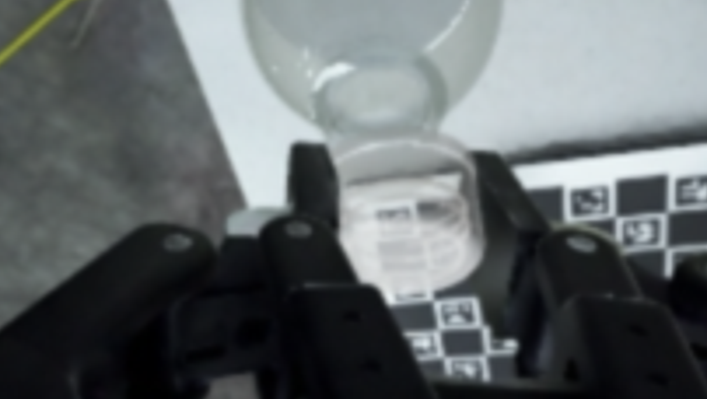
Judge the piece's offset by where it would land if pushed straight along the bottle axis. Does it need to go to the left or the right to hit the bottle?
left
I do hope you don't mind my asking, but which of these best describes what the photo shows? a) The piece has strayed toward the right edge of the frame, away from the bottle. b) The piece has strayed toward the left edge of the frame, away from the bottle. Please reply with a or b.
a
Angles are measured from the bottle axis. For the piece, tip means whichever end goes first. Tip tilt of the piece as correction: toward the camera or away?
As correction, the tip should be tilted 17.7° away from the camera.
